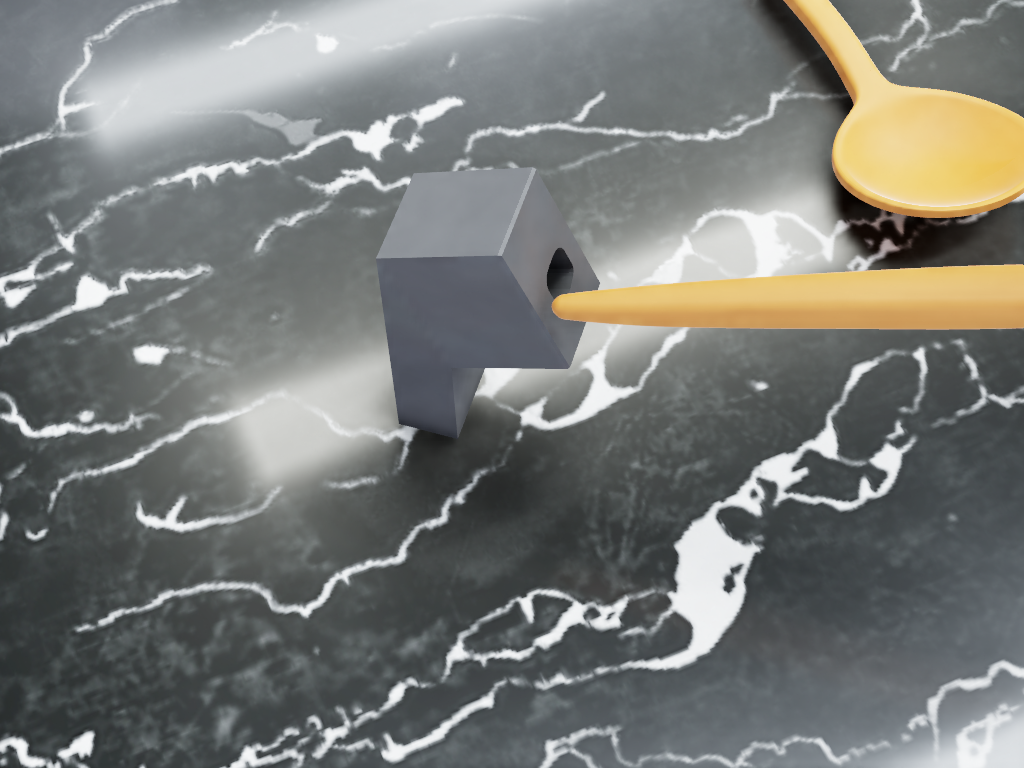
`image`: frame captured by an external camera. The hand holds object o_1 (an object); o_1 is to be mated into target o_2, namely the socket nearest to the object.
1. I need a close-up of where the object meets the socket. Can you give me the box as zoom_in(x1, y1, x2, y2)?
zoom_in(460, 120, 740, 400)
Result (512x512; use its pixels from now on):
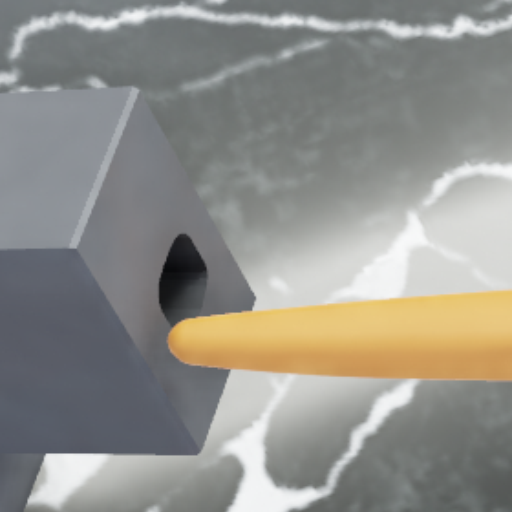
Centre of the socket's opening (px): (183, 287)
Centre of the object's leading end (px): (168, 341)
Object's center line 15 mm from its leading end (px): (321, 337)
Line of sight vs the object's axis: 70.8 degrees
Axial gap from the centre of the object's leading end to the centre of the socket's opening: 2.1 mm
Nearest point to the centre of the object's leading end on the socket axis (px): (203, 286)
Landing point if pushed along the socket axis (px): (149, 341)

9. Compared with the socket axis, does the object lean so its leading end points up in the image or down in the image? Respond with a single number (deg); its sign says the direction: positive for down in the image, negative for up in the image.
+0.9

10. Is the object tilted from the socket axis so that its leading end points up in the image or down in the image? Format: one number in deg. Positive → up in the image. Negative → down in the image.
-0.9

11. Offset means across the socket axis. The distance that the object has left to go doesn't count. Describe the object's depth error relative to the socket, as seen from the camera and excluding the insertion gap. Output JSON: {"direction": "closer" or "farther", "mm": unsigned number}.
{"direction": "closer", "mm": 7.1}

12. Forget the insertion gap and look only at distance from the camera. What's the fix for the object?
Move it away from the camera.

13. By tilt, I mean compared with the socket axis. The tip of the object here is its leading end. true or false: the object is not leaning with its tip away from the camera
true

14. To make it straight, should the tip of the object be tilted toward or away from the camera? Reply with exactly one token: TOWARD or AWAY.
AWAY
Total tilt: 9.1 degrees
